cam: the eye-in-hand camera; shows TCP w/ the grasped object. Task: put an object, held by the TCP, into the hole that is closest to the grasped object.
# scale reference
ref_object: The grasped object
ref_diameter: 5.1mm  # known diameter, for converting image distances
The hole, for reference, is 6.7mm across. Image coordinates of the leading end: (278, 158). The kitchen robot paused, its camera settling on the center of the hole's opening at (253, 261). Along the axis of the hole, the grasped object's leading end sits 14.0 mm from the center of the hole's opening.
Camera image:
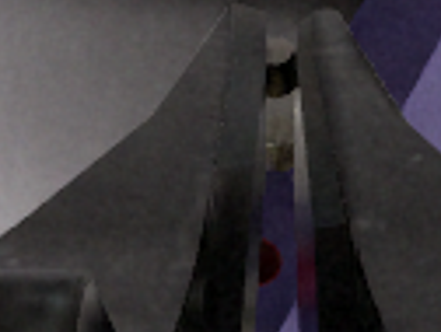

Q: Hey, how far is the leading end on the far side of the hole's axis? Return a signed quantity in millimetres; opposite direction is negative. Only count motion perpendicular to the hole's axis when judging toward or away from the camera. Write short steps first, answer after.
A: Leading end at (278, 158), hole at (253, 261)
Gap along the axis ≈ 14.0 mm
Pushed straight in, it lands at (281, 226)
Its miss has a component of 34.0 px farther from the camera
Scale that way ≈ 6.62 px/mm
Offset = 34.0 / 6.62 = 5.1 mm
Answer: +5.1

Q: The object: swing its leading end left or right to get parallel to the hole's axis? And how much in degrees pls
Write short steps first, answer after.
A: Leading end at (278, 158)
10 mm back along its center line: (276, 105)
If it were straight, that would be at (275, 104)
The difference has a component of 0.3 px right
At about 8.23 px/mm, that's 0.3 / 8.23 = 0.0 mm
Its tail end leans asin(0.0 / 10) = 0° that way
Answer: 0°

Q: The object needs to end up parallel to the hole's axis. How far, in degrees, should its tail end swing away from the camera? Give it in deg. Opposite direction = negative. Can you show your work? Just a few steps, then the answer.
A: If it were straight, the object would be seen about 39° from end-on
It's seen about 38° from end-on
Its tail end leans 39 - 38 = 1° closer to the camera, so its leading end points farther from the camera
Answer: +1

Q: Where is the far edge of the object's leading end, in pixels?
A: (277, 141)

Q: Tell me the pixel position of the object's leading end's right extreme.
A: (298, 157)

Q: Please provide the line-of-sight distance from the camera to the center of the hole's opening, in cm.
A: 17.0 cm

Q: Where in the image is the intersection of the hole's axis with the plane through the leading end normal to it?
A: (248, 193)

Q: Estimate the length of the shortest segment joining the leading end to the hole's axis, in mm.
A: 6.5
